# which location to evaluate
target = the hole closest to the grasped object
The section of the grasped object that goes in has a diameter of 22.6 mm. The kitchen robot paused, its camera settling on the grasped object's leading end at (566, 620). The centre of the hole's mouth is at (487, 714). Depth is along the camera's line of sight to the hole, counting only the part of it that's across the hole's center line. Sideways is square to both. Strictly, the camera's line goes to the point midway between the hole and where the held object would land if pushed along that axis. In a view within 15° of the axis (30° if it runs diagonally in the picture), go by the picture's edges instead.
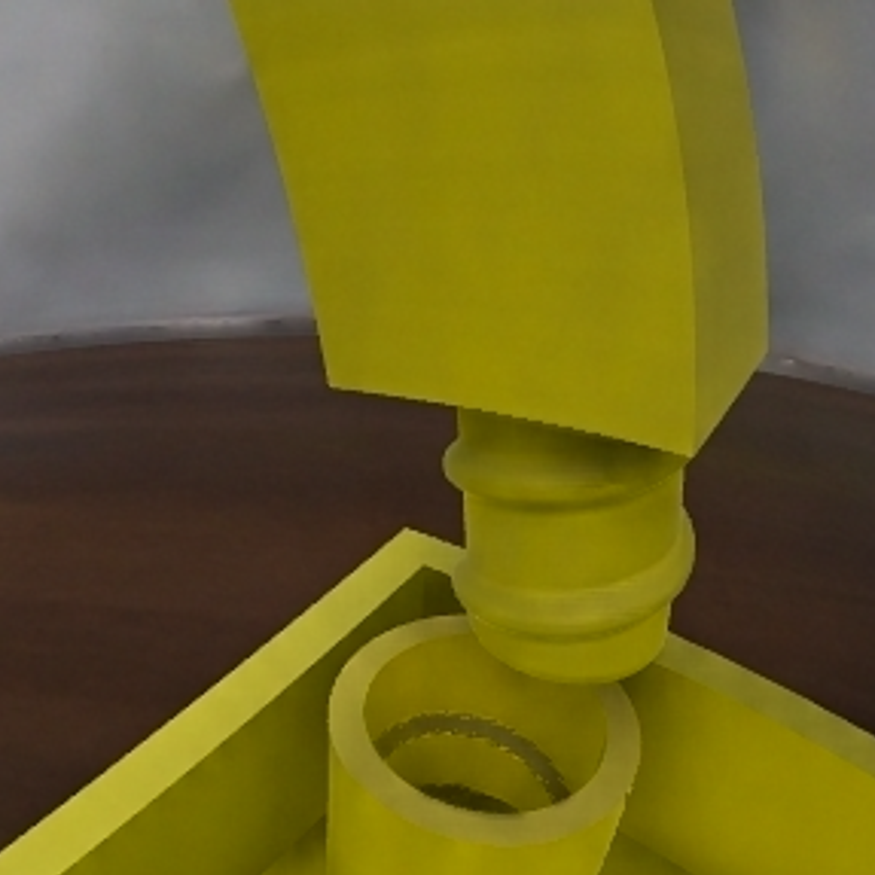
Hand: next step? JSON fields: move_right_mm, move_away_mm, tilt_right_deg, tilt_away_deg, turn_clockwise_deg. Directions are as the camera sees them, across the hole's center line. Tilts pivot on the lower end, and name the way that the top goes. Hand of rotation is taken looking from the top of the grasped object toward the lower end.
{"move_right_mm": -6.4, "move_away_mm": -7.7, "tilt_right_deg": 4, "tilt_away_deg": -2, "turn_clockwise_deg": 0}
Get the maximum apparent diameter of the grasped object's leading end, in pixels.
200
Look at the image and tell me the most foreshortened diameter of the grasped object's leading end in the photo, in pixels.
118
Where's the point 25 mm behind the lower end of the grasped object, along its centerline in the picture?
(568, 363)
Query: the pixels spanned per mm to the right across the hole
9.9
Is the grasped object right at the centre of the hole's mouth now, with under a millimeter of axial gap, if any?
No
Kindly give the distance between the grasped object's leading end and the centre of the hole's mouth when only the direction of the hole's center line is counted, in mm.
7.0
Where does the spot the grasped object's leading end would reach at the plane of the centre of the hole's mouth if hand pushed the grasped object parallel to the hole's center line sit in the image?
(556, 677)
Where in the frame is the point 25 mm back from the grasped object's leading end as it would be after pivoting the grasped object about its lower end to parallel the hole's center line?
(591, 369)
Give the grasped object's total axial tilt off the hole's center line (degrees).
5.1
